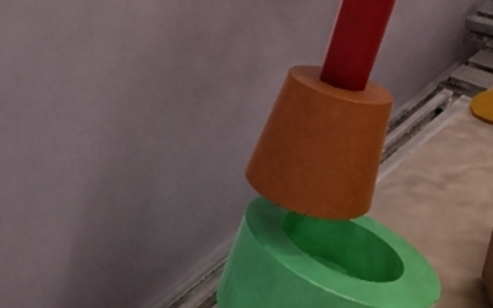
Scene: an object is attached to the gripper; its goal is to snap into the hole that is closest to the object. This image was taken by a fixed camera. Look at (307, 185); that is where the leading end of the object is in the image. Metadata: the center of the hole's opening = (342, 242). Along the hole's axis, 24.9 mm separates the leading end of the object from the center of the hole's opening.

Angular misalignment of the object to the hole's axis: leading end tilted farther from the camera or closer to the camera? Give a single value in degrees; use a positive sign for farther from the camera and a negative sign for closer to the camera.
5

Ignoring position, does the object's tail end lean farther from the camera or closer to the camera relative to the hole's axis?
Closer

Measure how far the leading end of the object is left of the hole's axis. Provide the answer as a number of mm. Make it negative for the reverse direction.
27.9

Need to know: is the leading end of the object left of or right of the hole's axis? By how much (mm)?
Left, 27.9 mm

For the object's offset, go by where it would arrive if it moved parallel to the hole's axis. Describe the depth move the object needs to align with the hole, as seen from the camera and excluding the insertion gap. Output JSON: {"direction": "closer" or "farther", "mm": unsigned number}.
{"direction": "farther", "mm": 10.2}

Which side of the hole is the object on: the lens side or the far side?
the lens side

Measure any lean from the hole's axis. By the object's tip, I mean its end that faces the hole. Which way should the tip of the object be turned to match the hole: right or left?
Left

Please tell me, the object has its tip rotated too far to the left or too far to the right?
Too far to the right.
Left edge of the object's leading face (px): (247, 164)
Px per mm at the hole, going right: 2.0
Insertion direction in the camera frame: [-0.31, 0.84, 0.44]
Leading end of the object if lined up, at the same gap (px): (362, 201)
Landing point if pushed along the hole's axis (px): (289, 227)
